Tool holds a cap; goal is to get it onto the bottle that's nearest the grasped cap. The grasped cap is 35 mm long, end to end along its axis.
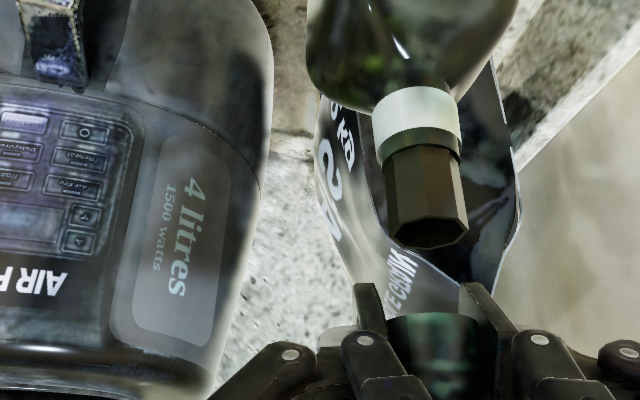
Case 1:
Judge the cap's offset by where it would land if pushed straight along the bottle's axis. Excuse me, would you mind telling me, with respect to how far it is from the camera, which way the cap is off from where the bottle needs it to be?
Too far from the camera
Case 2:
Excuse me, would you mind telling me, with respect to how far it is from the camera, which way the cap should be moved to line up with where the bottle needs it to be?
Nearer the camera
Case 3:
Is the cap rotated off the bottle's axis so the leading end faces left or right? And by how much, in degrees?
left, 1°
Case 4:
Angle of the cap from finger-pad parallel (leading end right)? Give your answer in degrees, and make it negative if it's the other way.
0
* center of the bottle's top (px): (428, 233)
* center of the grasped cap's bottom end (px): (426, 328)
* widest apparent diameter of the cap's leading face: 102 px
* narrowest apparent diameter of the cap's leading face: 29 px
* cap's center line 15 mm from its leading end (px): (432, 379)
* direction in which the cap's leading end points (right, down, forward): [0.00, -0.86, 0.52]
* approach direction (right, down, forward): [0.01, -0.86, 0.51]
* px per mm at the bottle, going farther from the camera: 1.4
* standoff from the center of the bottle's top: 29.2 mm
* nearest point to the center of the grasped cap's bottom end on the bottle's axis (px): (439, 322)
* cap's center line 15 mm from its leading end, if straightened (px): (431, 379)
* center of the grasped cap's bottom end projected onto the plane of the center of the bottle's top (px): (417, 241)
